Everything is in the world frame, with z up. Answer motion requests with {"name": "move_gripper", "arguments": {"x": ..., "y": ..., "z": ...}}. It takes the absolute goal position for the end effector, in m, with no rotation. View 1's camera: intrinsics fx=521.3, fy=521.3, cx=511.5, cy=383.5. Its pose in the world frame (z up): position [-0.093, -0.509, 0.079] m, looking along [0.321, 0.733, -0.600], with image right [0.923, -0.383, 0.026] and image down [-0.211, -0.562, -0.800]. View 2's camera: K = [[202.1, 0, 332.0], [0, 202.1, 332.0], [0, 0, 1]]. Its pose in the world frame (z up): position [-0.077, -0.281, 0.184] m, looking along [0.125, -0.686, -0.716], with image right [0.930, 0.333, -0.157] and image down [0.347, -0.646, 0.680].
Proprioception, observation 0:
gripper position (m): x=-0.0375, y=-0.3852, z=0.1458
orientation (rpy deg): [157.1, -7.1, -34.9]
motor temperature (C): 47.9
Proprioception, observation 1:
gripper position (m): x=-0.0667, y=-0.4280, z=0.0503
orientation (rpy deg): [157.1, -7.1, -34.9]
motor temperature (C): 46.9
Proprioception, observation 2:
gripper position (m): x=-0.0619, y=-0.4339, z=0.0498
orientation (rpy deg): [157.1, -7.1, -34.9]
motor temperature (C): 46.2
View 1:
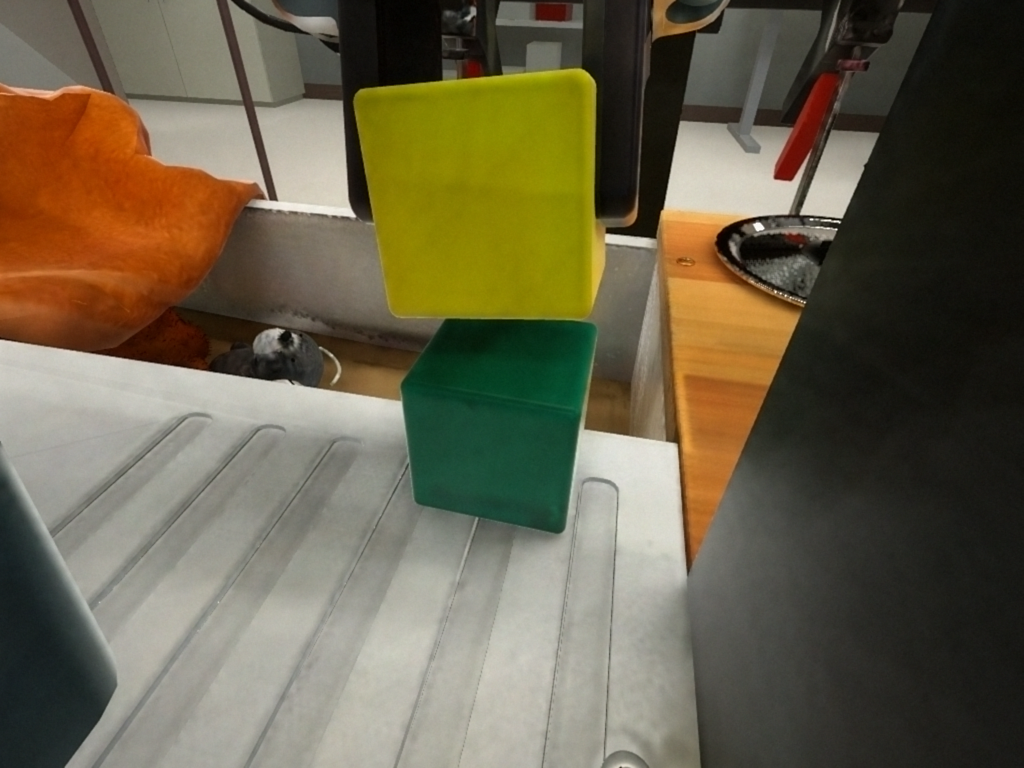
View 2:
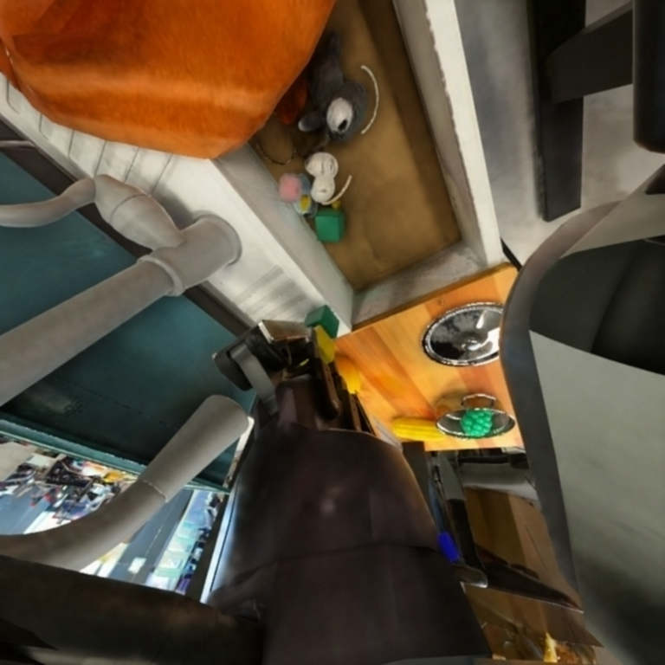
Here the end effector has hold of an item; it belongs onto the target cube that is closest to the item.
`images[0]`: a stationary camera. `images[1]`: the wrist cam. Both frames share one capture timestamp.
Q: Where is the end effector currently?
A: x=-0.0619, y=-0.4339, z=0.0498
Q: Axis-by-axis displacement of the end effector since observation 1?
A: x=0.0048, y=-0.0059, z=-0.0005
